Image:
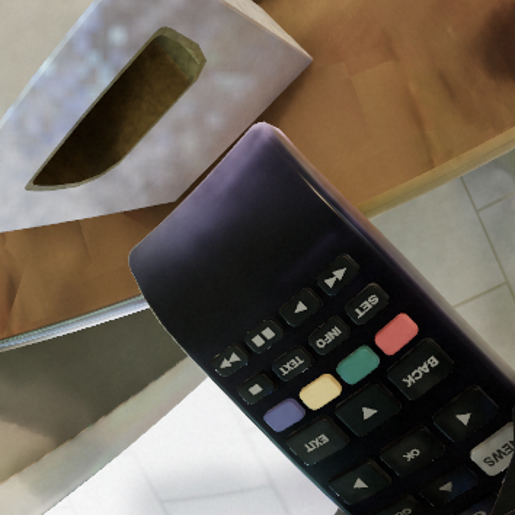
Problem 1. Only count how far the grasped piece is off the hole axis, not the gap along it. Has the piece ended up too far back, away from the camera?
Yes
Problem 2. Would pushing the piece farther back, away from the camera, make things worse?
Yes
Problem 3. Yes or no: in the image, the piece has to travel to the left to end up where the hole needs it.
Yes
